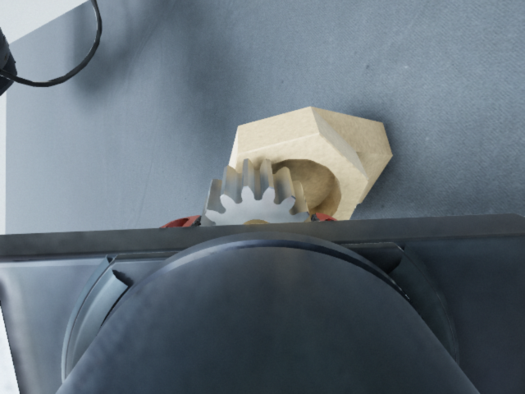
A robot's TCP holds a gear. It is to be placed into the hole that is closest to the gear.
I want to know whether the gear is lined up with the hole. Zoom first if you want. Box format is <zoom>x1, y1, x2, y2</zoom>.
<zoom>90, 20, 400, 330</zoom>
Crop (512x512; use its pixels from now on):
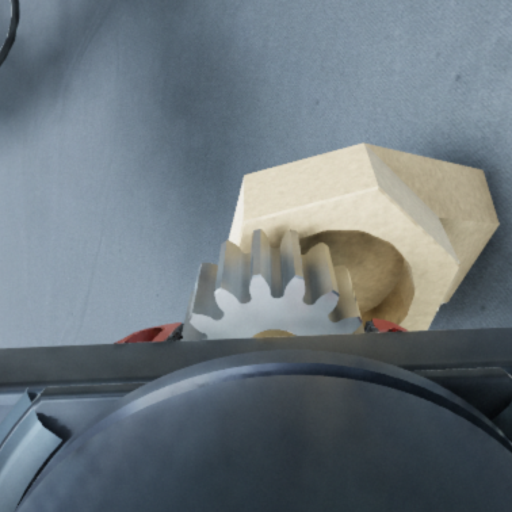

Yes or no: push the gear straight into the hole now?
No. Tilt the gear's tail end 8.6° further from the camera, pivoting on its leading end. Shift the gear 17 mm to the right and 6 mm further from the camera. Then slide it straight in.

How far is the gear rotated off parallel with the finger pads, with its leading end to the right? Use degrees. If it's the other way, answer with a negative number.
0.2

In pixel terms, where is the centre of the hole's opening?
[336, 296]

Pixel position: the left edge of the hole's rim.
[257, 305]

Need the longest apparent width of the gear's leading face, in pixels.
163

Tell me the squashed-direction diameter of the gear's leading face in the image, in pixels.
141

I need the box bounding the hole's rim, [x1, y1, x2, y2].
[257, 229, 414, 354]

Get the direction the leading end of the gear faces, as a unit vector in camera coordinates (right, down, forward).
[-0.03, -0.48, 0.88]

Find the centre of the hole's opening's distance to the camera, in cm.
17.0 cm

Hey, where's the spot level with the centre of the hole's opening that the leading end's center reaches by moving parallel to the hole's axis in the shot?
[272, 285]

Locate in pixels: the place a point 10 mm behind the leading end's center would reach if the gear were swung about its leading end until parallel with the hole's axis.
[273, 328]
